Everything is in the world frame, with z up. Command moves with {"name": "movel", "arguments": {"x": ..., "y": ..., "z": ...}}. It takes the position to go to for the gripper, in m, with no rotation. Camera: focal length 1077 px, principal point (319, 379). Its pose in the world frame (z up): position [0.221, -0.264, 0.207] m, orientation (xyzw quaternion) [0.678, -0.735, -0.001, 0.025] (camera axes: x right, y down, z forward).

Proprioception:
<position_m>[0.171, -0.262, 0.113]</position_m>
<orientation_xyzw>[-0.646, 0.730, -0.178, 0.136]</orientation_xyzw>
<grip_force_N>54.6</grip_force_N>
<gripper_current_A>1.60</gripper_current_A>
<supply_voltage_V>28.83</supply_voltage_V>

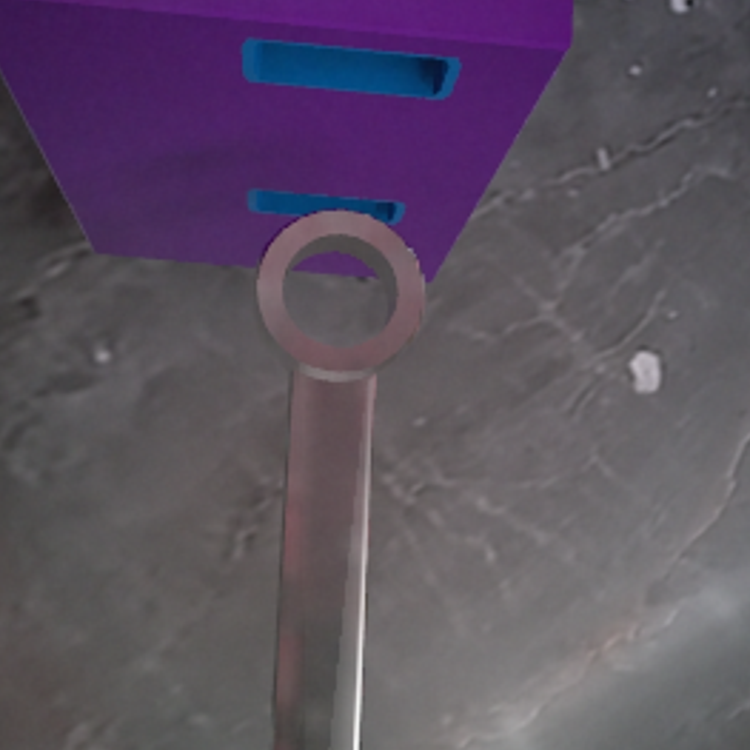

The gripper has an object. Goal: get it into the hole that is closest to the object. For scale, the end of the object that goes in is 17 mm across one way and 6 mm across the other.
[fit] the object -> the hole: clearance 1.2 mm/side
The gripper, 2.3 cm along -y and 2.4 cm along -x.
{"name": "movel", "arguments": {"x": 0.147, "y": -0.285, "z": 0.113}}

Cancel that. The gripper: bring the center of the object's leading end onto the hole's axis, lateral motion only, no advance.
{"name": "movel", "arguments": {"x": 0.171, "y": -0.262, "z": 0.115}}
